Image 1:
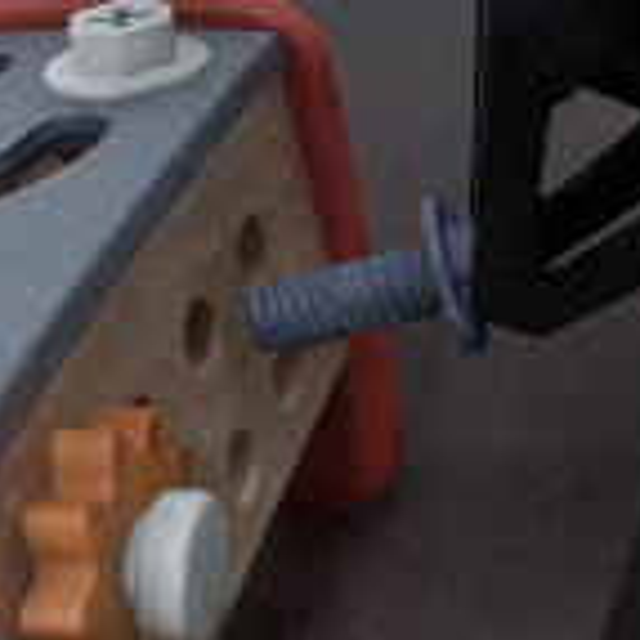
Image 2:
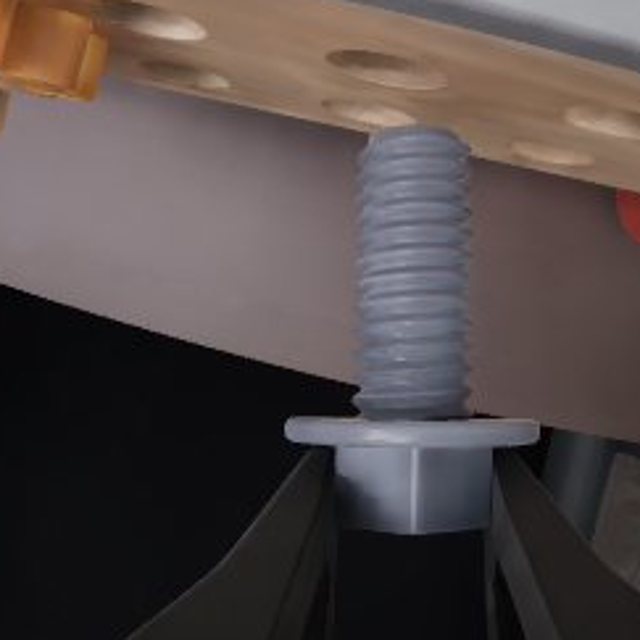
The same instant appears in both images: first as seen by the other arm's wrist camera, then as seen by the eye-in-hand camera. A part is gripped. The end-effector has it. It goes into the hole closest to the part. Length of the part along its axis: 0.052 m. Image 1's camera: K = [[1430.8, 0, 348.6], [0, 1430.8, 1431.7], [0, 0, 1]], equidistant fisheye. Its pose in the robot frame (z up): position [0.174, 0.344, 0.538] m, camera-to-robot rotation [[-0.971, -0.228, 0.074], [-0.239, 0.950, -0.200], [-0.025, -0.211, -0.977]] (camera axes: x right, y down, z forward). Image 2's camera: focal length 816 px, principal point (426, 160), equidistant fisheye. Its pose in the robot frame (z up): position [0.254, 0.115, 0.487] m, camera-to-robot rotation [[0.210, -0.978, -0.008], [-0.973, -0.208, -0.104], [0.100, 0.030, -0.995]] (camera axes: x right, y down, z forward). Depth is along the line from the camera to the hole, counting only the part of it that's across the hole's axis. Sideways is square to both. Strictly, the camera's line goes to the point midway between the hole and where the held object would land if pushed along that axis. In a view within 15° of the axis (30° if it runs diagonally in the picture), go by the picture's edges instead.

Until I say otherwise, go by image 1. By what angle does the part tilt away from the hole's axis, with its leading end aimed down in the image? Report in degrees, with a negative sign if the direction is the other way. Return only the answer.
+13.5
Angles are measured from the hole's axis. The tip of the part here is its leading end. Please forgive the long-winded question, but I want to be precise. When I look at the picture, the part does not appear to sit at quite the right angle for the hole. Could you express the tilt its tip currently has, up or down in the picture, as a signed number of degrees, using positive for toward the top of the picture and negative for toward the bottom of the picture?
-13.5°
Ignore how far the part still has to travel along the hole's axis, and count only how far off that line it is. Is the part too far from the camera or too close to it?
Too far from the camera, by 5.9 mm.
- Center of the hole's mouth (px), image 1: (202, 338)
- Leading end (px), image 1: (254, 321)
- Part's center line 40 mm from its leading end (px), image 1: (455, 271)
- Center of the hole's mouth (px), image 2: (386, 70)
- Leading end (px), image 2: (418, 139)
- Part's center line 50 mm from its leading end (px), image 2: (415, 506)
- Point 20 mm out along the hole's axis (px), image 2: (356, 209)
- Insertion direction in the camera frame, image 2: [0.19, -0.97, 0.15]
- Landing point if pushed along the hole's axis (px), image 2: (430, 81)
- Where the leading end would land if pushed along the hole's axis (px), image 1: (213, 324)
